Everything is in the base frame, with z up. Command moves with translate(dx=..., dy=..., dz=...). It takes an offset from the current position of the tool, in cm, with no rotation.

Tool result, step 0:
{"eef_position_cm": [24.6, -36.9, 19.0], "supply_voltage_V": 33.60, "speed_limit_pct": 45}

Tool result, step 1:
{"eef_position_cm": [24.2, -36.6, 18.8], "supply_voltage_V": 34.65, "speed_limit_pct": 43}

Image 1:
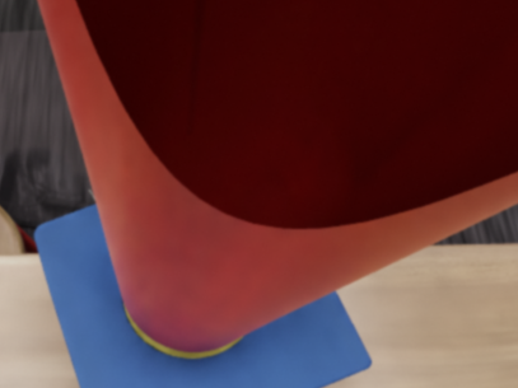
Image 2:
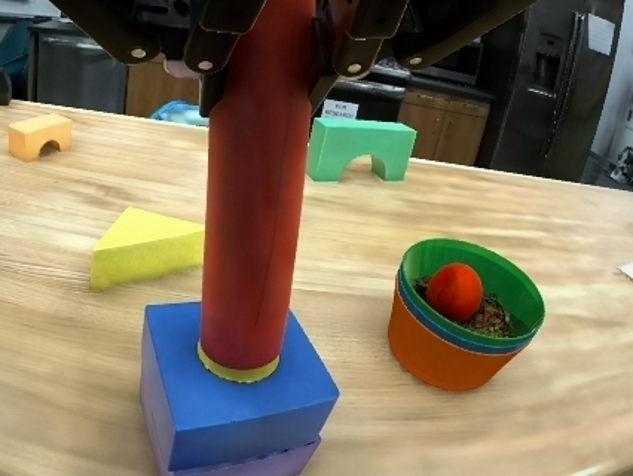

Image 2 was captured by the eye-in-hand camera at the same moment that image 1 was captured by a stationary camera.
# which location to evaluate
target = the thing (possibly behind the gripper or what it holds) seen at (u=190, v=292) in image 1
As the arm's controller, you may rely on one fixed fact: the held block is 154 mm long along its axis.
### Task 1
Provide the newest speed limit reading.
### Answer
43%

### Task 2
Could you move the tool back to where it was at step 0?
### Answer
translate(dx=0.4, dy=-0.3, dz=0.2)
